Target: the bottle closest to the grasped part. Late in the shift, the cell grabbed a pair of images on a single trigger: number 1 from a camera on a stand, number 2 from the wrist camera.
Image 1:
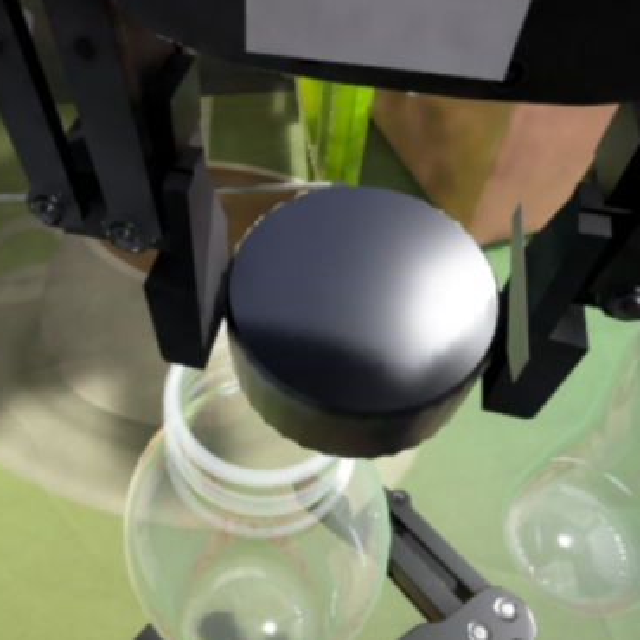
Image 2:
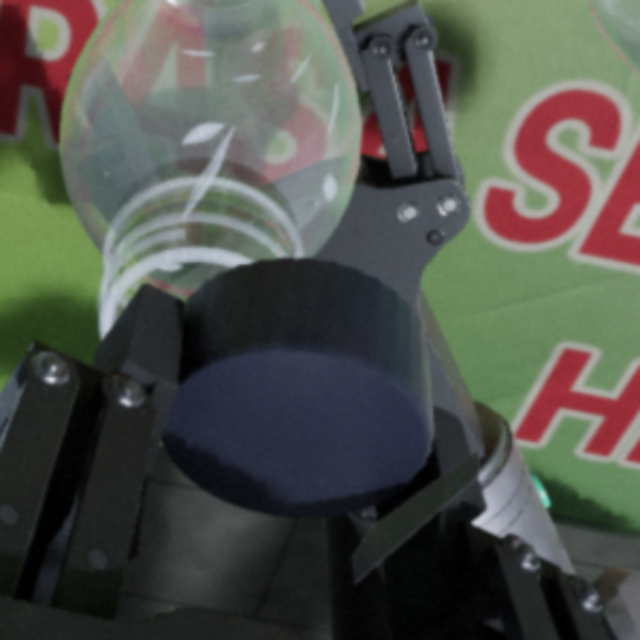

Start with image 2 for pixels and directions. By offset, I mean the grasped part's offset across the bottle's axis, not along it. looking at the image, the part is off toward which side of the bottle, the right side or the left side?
the right side
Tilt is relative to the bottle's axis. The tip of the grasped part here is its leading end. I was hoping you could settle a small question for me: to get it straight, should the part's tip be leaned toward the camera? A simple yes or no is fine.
No
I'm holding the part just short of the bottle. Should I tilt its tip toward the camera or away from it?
Away from the camera.
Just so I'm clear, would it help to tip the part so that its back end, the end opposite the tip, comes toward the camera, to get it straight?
Yes
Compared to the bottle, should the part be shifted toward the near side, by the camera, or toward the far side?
Toward the far side, 1.1 mm.
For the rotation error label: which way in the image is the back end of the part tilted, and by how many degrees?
Left, 4°
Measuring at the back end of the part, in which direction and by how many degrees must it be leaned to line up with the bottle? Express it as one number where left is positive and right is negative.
-4°
